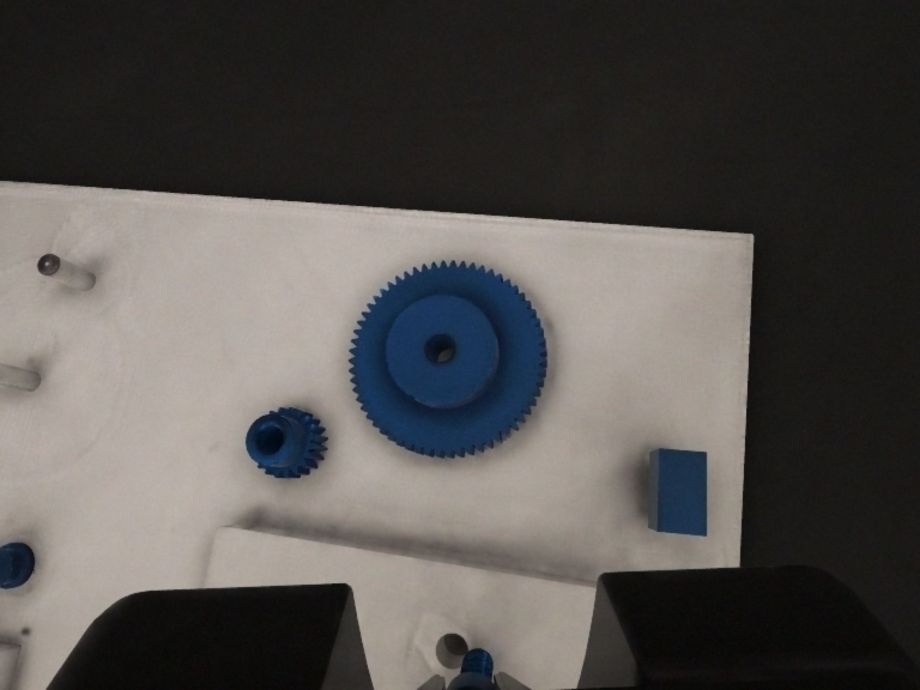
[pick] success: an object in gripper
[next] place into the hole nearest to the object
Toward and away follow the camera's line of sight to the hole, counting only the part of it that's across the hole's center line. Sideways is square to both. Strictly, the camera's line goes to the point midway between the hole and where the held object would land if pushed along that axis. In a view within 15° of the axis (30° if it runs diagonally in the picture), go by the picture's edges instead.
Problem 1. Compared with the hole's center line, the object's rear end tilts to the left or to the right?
Right
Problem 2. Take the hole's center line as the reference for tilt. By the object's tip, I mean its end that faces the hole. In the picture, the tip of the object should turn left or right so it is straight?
right
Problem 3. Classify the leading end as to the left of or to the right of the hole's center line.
Right
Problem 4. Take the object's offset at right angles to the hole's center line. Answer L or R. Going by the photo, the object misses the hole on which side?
R
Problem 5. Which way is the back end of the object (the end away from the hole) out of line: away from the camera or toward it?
Away from the camera
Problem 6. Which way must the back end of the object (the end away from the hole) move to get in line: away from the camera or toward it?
Toward it
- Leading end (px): (478, 663)
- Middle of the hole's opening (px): (451, 651)
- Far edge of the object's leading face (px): (470, 677)
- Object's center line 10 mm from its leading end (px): (475, 679)
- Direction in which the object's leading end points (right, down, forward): [0.10, 0.09, 0.99]
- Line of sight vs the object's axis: 22 degrees
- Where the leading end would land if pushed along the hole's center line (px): (479, 660)
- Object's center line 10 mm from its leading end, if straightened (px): (473, 673)
